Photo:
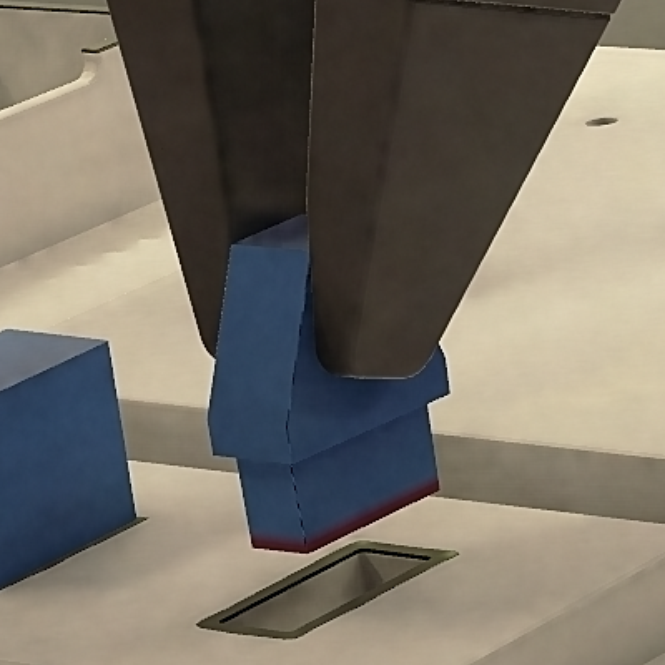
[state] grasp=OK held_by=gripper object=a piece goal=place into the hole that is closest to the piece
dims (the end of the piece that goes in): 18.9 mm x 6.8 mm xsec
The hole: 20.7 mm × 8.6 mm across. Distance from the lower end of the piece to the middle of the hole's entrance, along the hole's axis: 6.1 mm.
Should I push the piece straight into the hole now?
No. Move the piece 2.6 mm left. Then push it straight in.
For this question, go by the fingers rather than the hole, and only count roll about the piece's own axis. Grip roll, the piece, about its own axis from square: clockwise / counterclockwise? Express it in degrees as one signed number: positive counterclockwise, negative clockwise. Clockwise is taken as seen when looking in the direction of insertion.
0
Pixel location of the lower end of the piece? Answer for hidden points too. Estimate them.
(345, 519)
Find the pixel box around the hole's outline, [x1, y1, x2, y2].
[214, 547, 435, 633]
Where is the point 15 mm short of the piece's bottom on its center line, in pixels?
(322, 356)
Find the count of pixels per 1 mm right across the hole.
11.3
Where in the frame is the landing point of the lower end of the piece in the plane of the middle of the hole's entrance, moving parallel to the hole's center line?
(354, 584)
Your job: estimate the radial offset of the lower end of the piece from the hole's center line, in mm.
2.6
